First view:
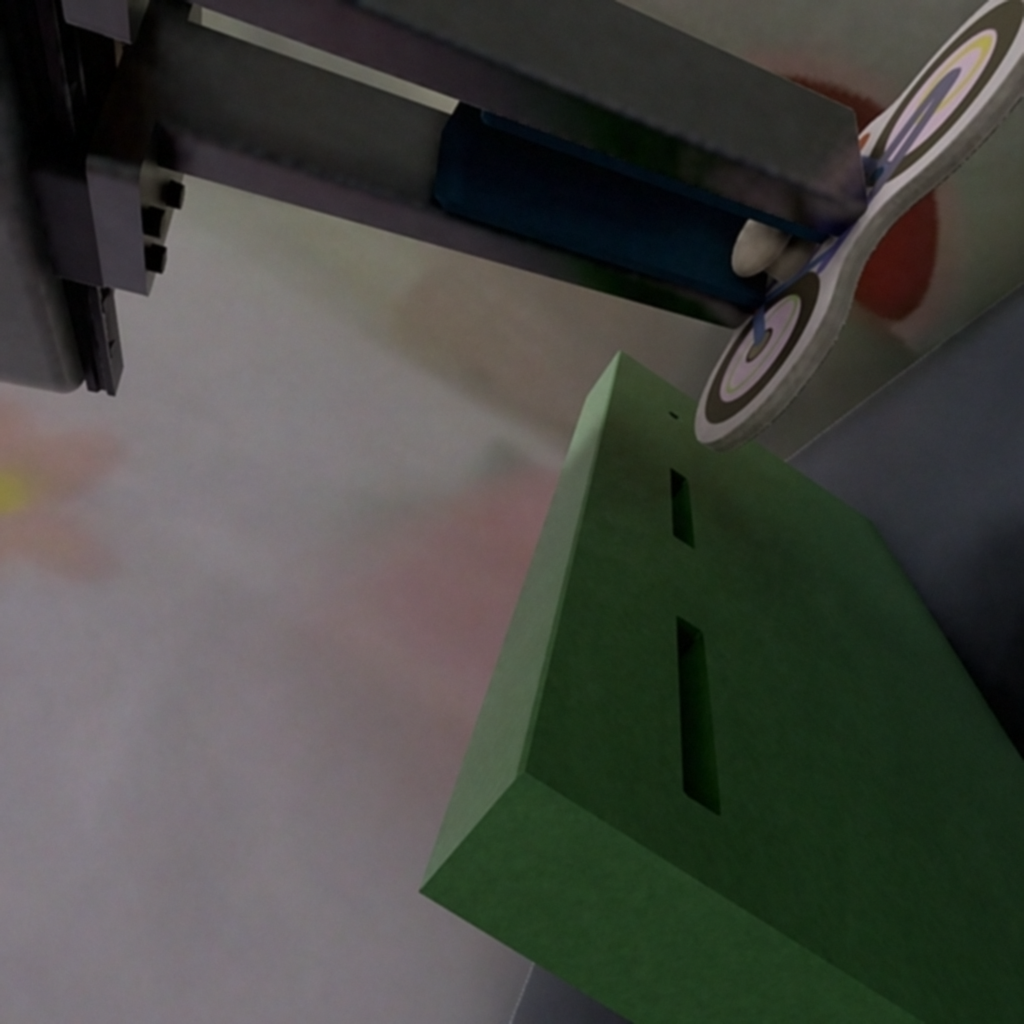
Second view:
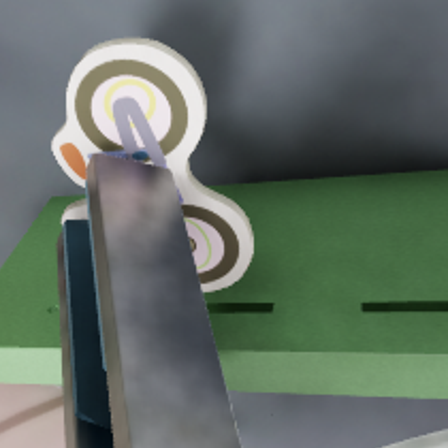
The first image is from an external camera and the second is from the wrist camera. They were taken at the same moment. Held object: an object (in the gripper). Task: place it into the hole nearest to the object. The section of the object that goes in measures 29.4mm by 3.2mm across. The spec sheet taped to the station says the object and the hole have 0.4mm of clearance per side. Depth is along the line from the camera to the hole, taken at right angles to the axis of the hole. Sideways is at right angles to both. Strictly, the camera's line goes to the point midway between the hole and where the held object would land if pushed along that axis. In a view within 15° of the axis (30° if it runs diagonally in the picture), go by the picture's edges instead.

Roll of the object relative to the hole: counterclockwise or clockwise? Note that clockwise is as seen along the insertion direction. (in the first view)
counterclockwise

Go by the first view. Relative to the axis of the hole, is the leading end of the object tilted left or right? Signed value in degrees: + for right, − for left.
+1

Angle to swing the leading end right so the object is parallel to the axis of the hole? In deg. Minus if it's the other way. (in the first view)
-1

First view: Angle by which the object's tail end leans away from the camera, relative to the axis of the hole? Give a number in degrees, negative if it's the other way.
+1

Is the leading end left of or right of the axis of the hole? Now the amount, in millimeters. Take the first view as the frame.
left, 3.5 mm

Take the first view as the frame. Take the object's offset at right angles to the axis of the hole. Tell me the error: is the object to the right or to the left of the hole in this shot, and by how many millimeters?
To the left, 3.5 millimeters
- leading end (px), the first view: [703, 442]
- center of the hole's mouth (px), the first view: [681, 504]
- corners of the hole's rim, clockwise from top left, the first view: [670, 467], [688, 479], [695, 550], [673, 535]
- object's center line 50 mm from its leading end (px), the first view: [934, 138]
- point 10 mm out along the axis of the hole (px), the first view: [720, 456]
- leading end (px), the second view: [208, 288]
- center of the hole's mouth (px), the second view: [220, 307]
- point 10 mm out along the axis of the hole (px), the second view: [212, 280]
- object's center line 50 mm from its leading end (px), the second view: [153, 123]
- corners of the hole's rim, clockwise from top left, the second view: [171, 303], [274, 302], [272, 312], [167, 313]
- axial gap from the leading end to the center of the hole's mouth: 10.3 mm
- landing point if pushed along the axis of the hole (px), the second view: [216, 316]
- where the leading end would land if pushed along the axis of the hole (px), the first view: [663, 492]

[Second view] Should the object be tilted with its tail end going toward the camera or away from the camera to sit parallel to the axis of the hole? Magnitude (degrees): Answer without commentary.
0°
